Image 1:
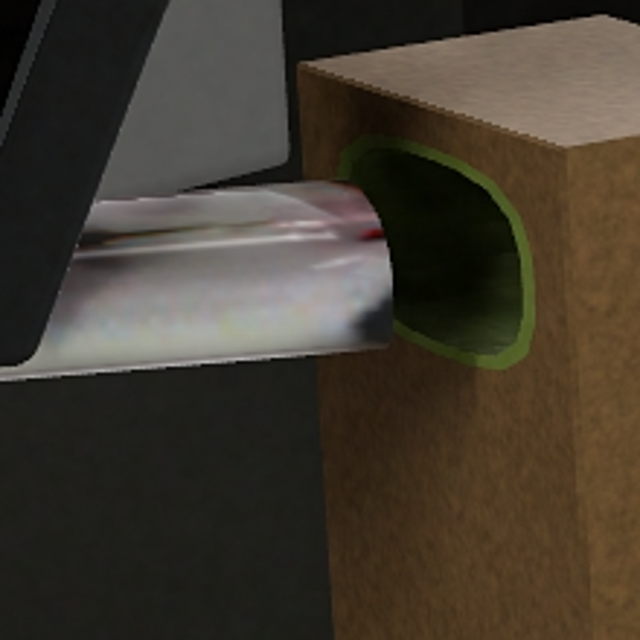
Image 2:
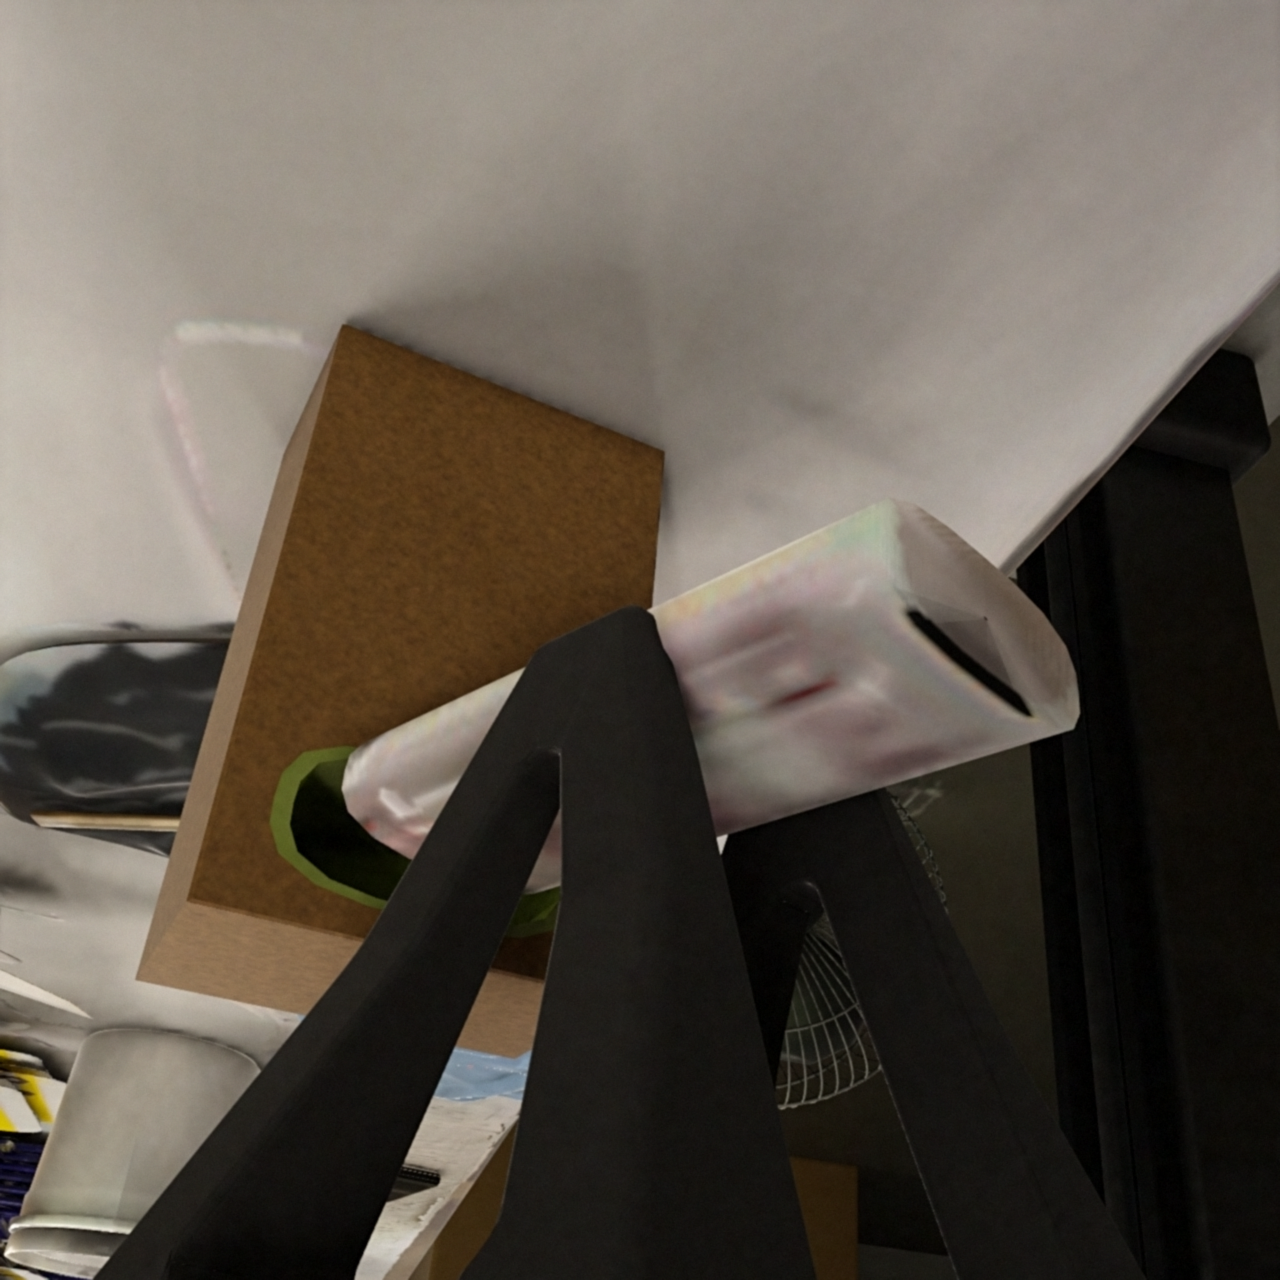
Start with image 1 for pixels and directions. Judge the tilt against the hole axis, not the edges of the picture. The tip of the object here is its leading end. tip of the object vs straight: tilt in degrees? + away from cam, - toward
-18°
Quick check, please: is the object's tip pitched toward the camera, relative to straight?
Yes
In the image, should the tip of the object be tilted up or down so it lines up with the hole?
up
